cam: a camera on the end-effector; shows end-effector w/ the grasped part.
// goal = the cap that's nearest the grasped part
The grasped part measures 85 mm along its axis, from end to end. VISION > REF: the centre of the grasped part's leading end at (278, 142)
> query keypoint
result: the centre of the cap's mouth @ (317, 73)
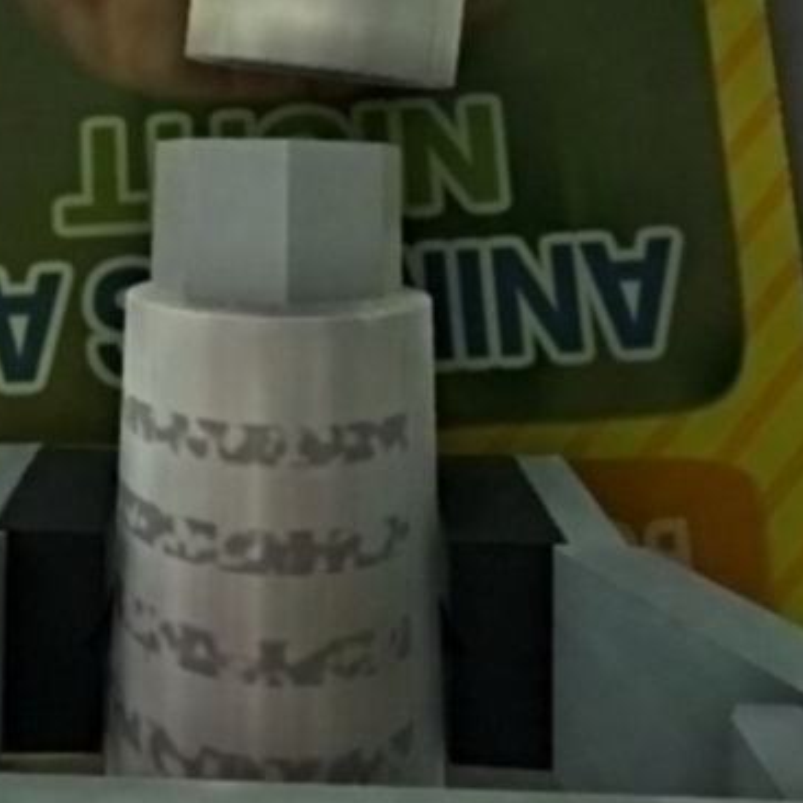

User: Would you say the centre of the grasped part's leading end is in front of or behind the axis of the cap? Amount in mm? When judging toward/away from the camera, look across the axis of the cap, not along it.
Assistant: Hard to tell from this view: somewhere between 15 mm in front and 7 mm behind. I'd look again from closer, or from another side.

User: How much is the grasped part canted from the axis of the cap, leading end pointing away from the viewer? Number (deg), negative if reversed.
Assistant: 5.1

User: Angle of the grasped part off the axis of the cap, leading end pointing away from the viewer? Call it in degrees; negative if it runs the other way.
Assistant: 5.1

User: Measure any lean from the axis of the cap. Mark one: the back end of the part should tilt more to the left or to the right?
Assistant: left

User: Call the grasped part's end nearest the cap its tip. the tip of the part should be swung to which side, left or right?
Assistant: right

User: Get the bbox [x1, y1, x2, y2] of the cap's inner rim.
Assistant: [202, 58, 435, 86]

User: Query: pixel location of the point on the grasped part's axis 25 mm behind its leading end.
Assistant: (276, 414)

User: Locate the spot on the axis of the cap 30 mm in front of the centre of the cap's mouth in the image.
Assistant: (285, 356)

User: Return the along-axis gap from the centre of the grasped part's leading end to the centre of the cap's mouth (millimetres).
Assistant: 8 mm

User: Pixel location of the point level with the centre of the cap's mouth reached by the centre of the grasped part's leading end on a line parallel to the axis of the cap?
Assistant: (287, 66)
